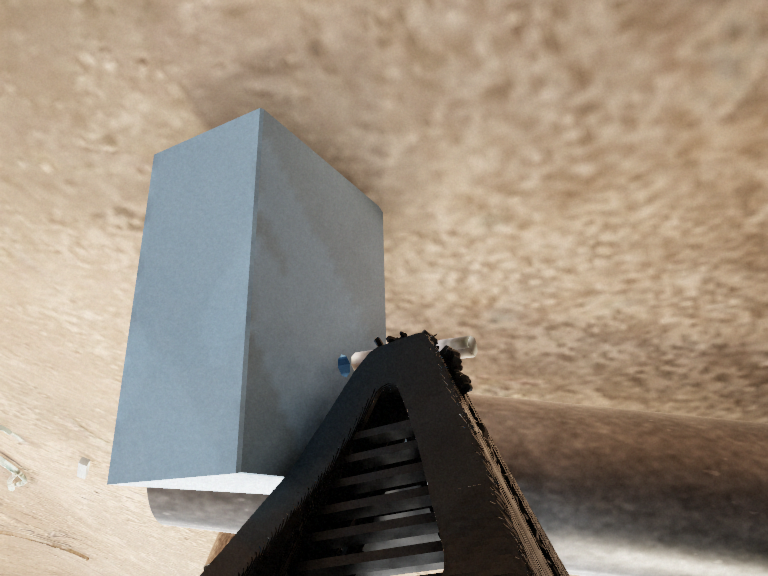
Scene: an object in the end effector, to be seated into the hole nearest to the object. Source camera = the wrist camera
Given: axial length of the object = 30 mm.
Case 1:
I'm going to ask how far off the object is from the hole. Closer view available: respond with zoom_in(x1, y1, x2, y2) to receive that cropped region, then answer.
zoom_in(290, 310, 390, 410)
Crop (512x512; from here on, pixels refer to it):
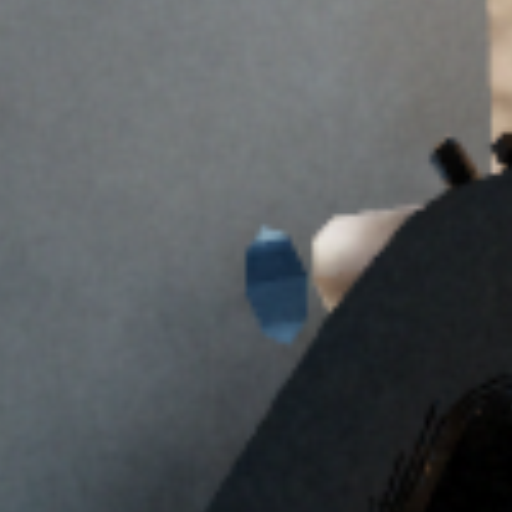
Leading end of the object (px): [336, 268]
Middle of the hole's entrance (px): [277, 285]
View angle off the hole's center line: 57.9°
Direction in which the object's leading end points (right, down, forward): [-0.85, 0.18, 0.50]
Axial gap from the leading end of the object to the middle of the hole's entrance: 3 mm
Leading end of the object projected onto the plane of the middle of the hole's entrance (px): [275, 279]
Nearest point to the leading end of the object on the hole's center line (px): [338, 274]
